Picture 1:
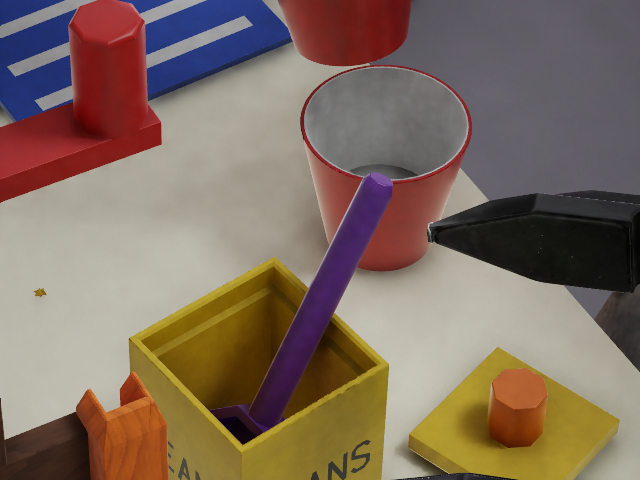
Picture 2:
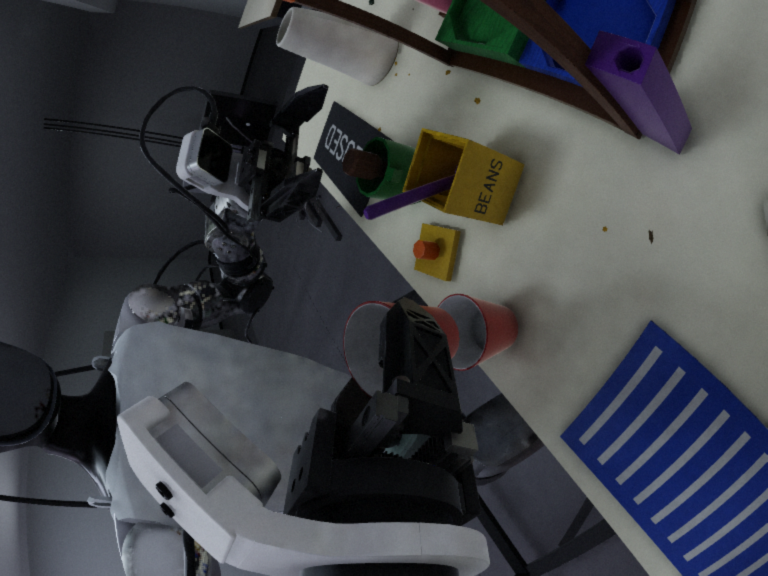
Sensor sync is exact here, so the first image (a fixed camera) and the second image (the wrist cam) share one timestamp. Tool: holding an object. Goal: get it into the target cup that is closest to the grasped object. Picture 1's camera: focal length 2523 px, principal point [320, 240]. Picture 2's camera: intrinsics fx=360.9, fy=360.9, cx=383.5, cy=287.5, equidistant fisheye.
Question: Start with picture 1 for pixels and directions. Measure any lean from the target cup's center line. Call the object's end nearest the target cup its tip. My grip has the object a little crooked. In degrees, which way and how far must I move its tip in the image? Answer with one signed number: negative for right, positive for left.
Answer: 8°
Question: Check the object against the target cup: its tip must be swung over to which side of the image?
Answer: Left
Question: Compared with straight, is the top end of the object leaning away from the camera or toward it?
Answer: Away
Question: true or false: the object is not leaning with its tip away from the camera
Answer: true
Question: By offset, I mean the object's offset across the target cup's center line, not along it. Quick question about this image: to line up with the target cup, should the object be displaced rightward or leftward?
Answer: It should be displaced rightward.
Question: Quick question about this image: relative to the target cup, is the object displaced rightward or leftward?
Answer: It's displaced leftward.
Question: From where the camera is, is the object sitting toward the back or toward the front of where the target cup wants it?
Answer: back
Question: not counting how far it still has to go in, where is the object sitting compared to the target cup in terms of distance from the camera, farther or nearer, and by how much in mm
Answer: farther, 2.8 mm
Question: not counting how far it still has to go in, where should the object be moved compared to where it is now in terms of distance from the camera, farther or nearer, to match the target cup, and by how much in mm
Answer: nearer, 2.8 mm
